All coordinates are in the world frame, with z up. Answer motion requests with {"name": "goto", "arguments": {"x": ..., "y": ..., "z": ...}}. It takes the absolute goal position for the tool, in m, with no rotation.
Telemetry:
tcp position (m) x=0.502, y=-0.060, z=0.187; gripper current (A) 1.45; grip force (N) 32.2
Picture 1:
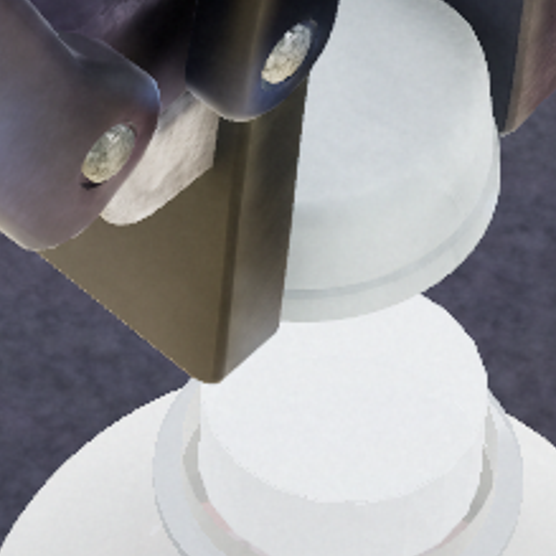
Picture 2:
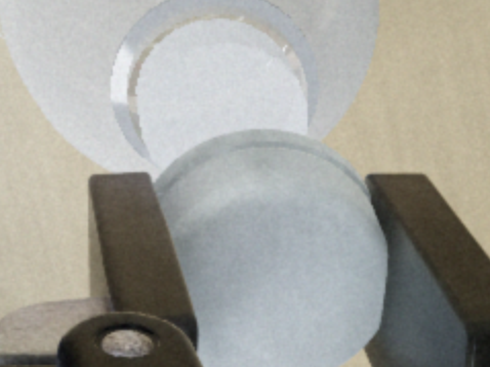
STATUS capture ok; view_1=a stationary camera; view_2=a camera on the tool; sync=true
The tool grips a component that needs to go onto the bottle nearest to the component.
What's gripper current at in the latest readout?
1.45 A
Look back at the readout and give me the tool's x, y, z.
x=0.502, y=-0.060, z=0.187
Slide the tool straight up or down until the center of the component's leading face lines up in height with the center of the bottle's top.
{"name": "goto", "arguments": {"x": 0.502, "y": -0.060, "z": 0.164}}
